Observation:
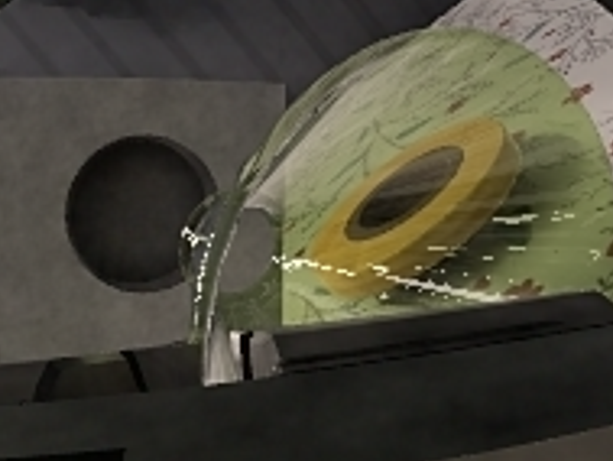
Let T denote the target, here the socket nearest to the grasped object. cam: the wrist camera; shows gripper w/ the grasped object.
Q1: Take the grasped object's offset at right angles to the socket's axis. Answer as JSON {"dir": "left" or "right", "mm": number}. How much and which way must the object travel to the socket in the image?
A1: {"dir": "left", "mm": 21.3}
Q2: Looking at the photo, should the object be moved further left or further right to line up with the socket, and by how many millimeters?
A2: Further left, 21.3 mm
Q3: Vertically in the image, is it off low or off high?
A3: Low
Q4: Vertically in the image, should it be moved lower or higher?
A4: Higher
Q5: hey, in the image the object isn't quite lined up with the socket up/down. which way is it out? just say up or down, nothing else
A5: down
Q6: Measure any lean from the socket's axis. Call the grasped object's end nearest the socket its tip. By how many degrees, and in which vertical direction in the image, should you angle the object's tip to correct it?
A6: 5° down
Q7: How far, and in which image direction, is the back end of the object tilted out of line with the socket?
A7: 14° to the right
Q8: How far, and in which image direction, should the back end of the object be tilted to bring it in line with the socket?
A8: 14° to the left
